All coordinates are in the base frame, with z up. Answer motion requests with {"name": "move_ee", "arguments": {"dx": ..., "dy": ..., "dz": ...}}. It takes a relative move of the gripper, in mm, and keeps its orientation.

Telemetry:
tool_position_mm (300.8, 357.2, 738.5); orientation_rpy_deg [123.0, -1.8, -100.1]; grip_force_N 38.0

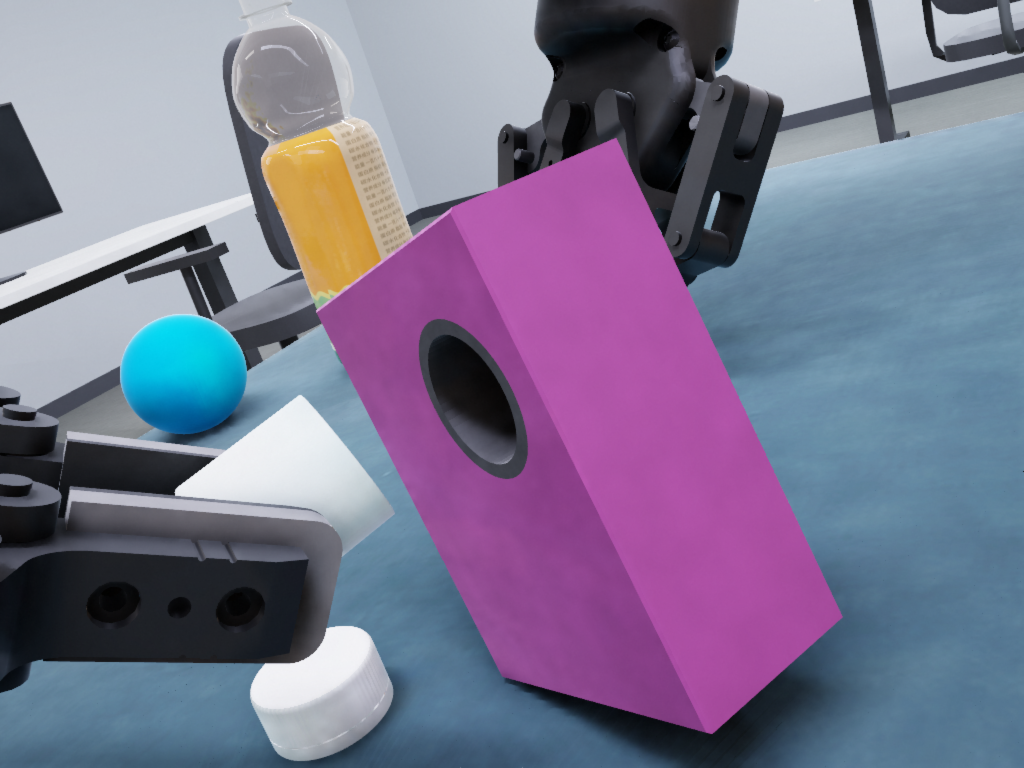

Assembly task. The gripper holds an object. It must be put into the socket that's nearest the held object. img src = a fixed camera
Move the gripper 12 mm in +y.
{"name": "move_ee", "arguments": {"dx": 0.0, "dy": 12.0, "dz": 0.0}}

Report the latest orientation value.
[123.0, -1.8, -100.1]
